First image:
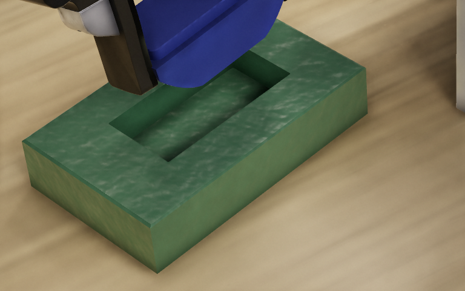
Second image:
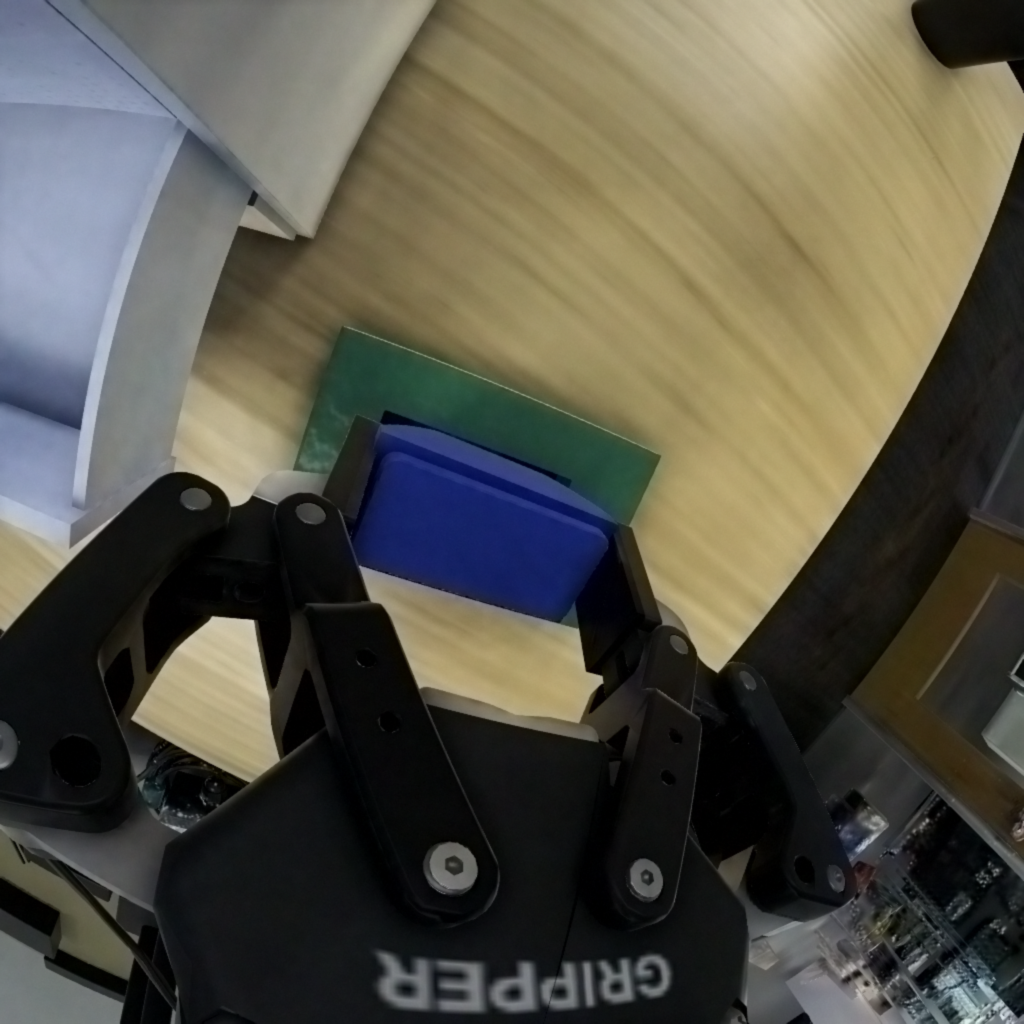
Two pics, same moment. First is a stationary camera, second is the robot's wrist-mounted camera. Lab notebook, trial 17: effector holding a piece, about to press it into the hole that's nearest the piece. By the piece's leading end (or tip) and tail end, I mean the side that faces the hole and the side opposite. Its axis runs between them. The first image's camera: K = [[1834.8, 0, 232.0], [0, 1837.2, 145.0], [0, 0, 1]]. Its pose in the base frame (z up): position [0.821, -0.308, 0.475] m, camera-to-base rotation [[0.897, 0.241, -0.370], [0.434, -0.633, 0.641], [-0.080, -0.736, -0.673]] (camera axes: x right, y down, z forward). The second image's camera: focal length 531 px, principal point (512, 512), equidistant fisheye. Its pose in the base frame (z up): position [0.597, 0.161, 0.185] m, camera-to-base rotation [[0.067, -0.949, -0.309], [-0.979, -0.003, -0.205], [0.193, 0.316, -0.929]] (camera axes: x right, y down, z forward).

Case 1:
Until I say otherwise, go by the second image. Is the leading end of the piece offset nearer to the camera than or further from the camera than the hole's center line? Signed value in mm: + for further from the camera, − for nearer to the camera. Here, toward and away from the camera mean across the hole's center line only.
-4.3
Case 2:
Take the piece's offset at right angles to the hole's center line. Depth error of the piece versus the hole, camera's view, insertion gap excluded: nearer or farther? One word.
nearer
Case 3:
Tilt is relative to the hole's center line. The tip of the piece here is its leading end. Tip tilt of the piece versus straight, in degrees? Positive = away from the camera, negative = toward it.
-8°
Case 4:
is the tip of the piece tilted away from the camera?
no
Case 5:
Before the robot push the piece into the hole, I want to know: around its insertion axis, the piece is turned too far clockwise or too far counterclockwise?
Too far clockwise
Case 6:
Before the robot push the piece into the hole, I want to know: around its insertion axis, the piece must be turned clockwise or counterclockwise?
Counterclockwise
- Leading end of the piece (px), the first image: (205, 45)
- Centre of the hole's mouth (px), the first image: (200, 98)
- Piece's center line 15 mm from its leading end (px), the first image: (195, 14)
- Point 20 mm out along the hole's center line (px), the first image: (195, 57)
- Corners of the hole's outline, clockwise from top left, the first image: (108, 123), (229, 38), (290, 73), (168, 162)
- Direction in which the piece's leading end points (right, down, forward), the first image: [0.22, 0.72, 0.66]
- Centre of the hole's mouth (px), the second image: (463, 493)
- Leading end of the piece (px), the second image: (467, 506)
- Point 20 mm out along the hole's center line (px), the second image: (470, 513)
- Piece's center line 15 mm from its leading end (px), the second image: (478, 532)
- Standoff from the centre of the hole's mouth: 25.7 mm
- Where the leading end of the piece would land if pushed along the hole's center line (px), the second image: (458, 481)
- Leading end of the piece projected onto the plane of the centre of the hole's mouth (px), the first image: (211, 98)
